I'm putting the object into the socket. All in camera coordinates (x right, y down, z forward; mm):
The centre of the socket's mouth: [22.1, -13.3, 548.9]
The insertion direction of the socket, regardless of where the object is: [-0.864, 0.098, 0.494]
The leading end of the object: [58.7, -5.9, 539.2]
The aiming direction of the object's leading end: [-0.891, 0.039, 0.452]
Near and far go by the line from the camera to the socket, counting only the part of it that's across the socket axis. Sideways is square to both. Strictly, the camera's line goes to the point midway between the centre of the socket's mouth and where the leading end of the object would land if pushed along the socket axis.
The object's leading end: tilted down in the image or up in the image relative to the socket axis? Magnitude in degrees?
up, 4 degrees
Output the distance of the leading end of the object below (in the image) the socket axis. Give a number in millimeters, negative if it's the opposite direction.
+11.5
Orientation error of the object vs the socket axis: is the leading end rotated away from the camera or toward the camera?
toward
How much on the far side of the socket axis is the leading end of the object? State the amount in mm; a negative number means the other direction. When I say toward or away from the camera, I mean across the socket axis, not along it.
+9.1
